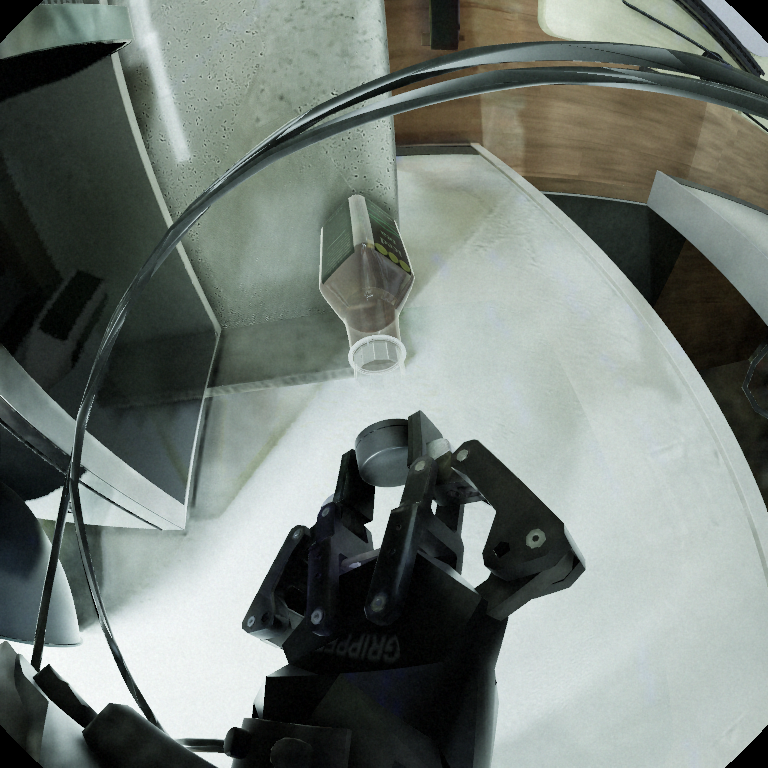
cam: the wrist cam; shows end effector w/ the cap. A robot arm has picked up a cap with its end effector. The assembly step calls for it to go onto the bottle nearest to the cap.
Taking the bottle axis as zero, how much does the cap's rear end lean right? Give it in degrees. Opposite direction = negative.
3.5

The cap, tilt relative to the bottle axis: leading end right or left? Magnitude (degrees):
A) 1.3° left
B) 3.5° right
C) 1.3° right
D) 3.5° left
D

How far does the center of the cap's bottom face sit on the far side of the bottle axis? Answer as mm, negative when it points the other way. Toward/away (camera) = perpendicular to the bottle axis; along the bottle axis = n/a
-11

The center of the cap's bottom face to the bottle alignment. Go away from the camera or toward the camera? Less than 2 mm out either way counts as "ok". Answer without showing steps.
Away

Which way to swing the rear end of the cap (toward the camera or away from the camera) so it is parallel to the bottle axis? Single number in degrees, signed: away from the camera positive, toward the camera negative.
6.2

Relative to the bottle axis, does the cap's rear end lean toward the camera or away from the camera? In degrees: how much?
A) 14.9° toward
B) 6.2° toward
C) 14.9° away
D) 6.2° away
B
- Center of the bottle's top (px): (380, 375)
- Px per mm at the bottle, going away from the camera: 1.0
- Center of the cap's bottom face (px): (389, 441)
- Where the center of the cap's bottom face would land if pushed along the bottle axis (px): (378, 364)
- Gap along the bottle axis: 55 mm
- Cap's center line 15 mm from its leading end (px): (395, 464)
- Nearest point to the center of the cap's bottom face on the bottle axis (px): (390, 450)
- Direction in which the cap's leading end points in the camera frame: [-0.17, -0.71, 0.69]
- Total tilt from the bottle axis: 7.1°
